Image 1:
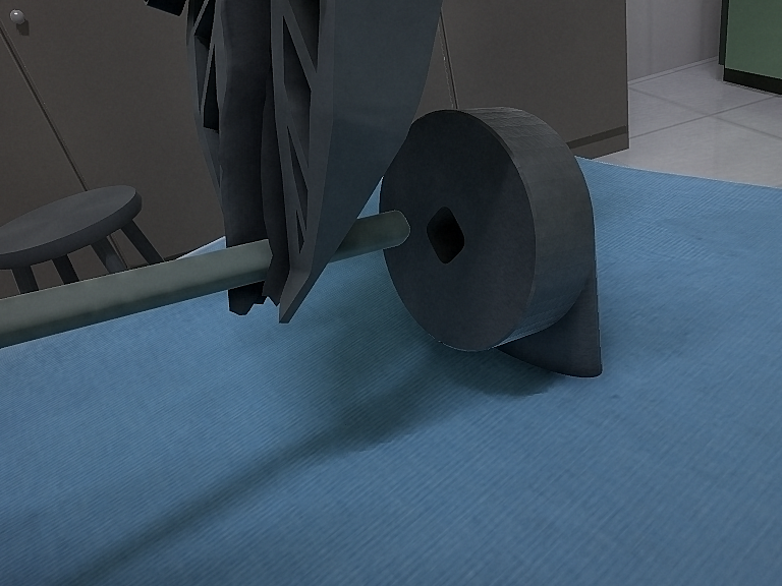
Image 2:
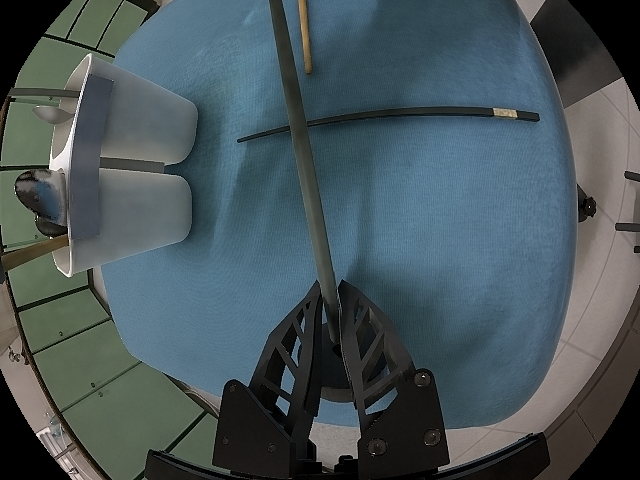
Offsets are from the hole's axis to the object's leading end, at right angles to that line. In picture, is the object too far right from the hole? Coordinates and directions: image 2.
No

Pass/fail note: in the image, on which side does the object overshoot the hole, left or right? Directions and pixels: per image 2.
Left

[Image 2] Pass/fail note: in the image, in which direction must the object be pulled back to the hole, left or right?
Right

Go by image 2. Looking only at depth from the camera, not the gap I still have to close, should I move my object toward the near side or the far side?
Toward the far side.

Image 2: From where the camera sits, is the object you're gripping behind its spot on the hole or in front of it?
In front

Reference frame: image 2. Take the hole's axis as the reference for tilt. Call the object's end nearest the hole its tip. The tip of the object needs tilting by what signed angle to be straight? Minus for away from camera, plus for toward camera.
-3.0°

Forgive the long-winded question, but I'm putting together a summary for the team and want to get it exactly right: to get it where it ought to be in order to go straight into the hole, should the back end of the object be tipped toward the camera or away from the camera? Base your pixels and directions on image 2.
Toward
